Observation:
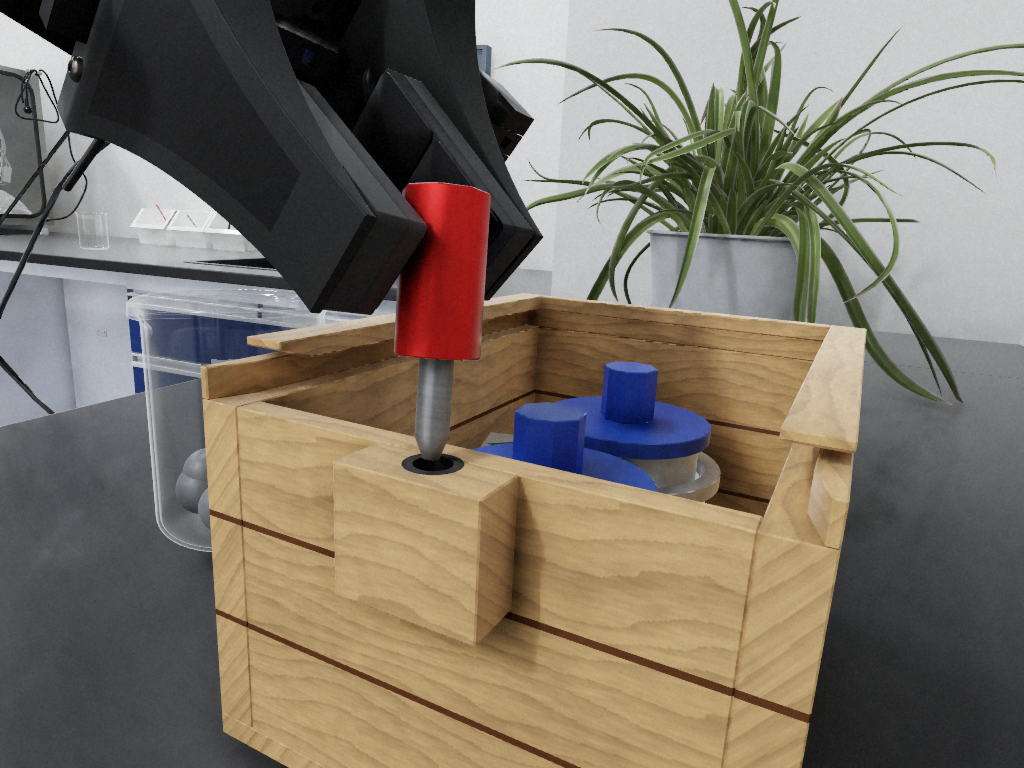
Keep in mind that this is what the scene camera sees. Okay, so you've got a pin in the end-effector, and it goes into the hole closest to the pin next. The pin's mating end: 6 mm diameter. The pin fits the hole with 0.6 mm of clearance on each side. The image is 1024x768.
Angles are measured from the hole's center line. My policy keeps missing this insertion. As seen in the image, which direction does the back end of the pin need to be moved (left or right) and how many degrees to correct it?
Left, 2 degrees
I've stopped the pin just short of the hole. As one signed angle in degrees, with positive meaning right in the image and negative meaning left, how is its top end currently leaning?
2°
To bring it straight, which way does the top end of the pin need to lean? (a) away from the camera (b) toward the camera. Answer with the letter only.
b
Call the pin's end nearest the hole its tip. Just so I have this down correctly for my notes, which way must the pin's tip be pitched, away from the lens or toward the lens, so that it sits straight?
Away
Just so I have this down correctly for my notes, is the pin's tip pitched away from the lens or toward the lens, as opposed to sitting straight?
Toward
